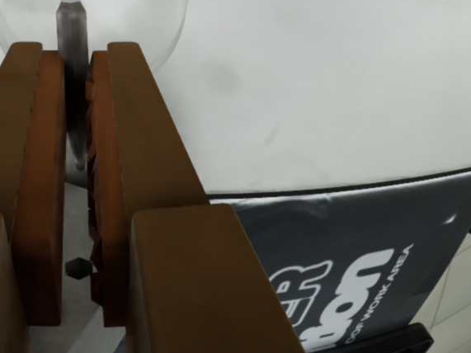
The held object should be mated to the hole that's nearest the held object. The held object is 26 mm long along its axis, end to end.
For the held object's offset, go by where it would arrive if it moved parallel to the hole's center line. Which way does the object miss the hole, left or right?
right
